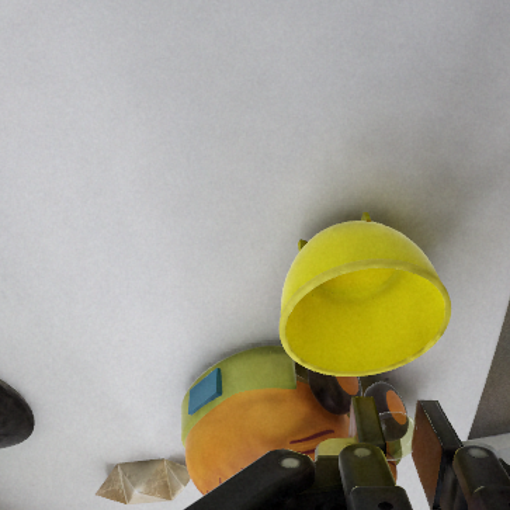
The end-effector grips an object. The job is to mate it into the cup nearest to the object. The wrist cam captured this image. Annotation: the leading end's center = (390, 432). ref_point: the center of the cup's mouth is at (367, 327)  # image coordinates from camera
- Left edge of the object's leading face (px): (363, 438)
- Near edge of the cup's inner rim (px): (354, 271)
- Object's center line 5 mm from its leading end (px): (392, 440)
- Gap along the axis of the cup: 26.8 mm
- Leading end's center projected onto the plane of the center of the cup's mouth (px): (377, 369)
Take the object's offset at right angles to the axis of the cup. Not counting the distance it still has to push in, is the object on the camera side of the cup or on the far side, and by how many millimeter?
On the far side, 26.0 mm.
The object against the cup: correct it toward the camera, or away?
toward the camera
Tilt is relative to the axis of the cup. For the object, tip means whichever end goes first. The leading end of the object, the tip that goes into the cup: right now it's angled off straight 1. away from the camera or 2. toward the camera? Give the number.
1
